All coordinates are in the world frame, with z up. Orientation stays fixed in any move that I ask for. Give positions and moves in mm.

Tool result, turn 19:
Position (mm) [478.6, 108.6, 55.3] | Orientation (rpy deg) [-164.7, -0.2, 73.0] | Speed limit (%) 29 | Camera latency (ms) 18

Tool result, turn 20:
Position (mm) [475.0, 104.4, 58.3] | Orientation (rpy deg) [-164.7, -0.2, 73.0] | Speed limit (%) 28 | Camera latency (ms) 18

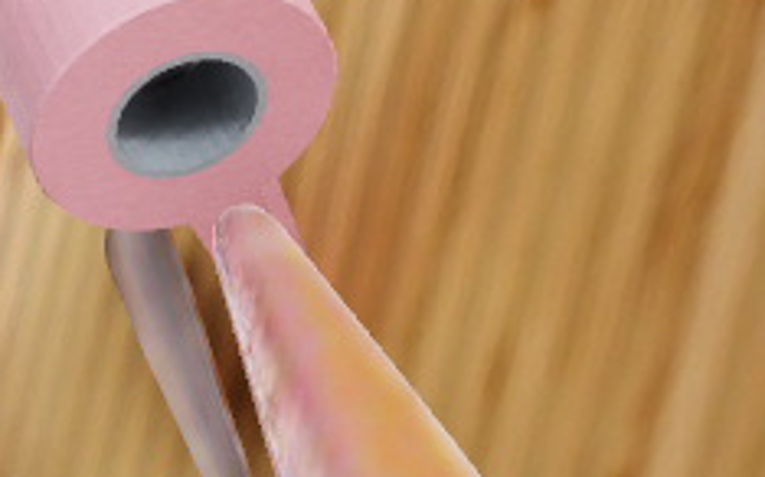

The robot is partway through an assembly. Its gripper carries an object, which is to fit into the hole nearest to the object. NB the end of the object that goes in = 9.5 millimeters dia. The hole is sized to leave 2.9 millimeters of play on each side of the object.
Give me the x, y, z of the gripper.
[475.0, 104.4, 58.3]

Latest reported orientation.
[-164.7, -0.2, 73.0]
